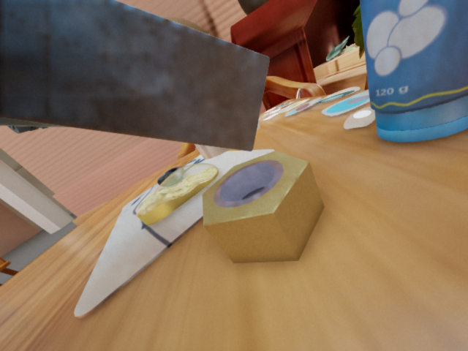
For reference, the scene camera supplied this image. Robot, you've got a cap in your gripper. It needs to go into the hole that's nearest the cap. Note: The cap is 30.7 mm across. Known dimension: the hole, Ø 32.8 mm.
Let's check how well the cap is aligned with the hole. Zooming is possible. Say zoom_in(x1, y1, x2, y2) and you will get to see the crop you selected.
zoom_in(180, 100, 320, 240)
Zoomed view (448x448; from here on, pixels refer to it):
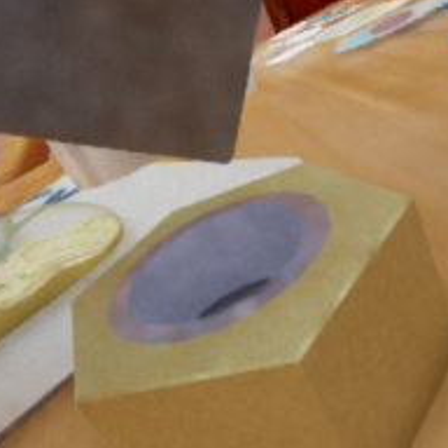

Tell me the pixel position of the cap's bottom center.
(163, 133)

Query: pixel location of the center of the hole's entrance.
(211, 257)

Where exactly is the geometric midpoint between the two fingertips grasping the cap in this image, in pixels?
(194, 44)

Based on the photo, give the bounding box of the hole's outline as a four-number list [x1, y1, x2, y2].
[128, 203, 304, 325]

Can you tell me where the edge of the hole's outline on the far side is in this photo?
(195, 225)

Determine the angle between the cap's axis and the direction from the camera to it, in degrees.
81°

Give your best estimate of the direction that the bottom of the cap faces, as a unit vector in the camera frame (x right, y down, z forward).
[0.49, 0.80, 0.35]

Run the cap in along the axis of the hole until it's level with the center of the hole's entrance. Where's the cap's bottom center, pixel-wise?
(225, 250)

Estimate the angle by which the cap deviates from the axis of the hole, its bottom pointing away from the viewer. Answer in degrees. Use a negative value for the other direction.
-1
